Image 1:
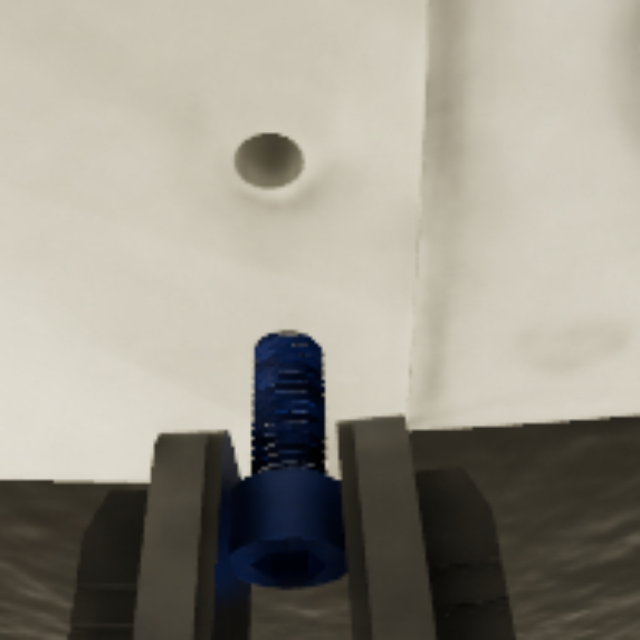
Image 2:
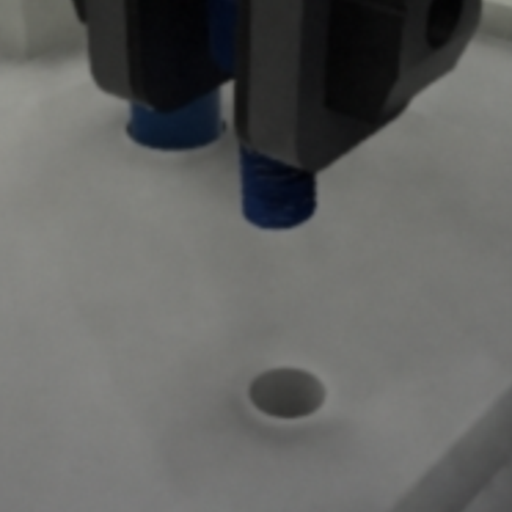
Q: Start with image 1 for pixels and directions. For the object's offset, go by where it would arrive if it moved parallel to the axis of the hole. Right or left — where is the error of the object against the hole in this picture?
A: Right
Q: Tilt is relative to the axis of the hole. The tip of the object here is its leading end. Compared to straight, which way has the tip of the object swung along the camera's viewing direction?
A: Toward the camera
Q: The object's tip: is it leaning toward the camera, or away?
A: toward
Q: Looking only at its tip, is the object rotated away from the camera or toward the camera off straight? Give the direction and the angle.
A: Toward the camera, 4°
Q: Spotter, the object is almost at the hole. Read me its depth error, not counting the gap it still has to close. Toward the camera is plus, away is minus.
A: -4.8 mm
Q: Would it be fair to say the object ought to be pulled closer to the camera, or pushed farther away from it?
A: pulled
